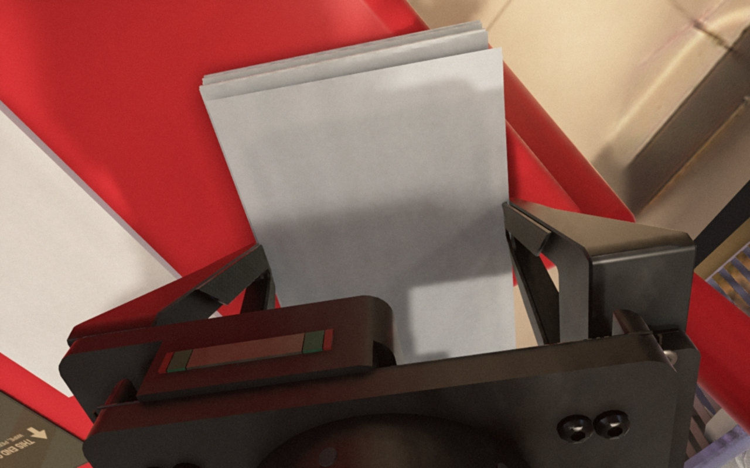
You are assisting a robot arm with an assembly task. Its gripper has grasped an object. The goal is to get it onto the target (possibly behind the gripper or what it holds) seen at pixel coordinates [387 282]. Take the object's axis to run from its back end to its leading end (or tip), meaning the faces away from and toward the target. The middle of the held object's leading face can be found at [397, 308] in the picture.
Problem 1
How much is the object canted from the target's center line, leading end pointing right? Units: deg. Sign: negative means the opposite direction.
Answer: 6

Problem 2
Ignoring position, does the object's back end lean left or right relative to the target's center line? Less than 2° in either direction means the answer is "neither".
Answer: Left

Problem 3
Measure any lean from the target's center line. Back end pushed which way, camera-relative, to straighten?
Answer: Away from the camera.

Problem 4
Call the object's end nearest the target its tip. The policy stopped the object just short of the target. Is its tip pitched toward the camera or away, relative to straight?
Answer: Its tip is pitched away from the camera.

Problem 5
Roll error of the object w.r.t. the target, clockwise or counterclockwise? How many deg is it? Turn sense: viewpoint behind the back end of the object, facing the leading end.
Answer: 0°

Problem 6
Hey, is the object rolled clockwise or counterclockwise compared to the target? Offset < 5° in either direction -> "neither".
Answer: neither

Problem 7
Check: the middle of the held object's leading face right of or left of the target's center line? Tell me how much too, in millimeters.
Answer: Right, 2 mm

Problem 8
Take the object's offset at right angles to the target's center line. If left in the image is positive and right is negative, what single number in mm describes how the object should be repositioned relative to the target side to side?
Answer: +2 mm

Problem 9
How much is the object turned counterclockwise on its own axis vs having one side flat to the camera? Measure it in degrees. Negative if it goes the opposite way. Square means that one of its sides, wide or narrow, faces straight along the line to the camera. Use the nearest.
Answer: 5

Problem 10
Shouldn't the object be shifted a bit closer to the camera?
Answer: Yes
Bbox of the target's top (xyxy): [196, 29, 500, 432]
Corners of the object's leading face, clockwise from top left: [211, 103], [502, 54], [514, 437], [336, 457]
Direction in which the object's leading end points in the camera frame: [-0.01, -0.57, 0.82]
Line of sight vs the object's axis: 43°
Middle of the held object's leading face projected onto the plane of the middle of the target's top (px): [394, 292]
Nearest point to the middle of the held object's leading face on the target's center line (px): [390, 298]
